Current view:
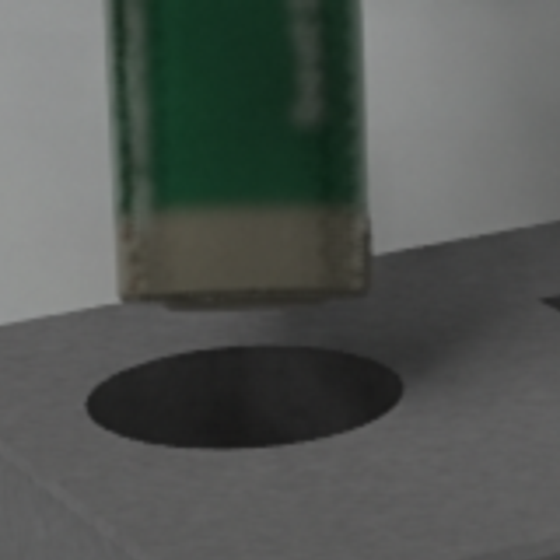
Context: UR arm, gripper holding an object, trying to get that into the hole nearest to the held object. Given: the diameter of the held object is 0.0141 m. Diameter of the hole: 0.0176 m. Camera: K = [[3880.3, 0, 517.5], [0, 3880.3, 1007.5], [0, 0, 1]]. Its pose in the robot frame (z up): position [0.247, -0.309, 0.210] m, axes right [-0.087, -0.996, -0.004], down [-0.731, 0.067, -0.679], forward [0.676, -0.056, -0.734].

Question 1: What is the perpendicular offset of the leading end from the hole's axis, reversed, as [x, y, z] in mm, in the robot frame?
[0.1, 0.4, 0.0]
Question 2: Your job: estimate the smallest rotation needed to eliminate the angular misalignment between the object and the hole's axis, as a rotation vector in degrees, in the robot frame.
[-1, -19, 0]
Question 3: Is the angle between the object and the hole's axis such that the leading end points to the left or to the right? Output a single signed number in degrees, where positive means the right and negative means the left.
-1
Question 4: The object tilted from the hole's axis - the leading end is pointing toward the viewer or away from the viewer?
Toward
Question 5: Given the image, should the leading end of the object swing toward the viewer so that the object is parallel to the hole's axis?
No
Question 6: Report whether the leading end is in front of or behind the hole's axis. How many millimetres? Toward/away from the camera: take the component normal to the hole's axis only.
In front, 0.1 mm
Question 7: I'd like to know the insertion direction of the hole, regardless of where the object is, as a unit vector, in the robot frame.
[-0.33, 0.00, -0.94]
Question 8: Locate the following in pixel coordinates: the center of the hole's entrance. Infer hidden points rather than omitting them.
[245, 395]
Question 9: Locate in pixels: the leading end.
[246, 308]
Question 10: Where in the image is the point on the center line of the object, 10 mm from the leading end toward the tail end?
[238, 121]
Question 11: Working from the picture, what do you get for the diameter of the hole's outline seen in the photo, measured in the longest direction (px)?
318 px
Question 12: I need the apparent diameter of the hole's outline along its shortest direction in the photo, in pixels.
103 px
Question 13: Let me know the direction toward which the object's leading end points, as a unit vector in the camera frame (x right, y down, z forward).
[0.03, 0.99, 0.14]
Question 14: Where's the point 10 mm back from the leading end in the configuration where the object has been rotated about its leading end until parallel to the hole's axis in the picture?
[234, 127]
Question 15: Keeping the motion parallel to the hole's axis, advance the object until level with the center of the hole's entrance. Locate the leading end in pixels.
[252, 395]
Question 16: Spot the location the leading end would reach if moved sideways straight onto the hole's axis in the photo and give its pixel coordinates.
[239, 308]
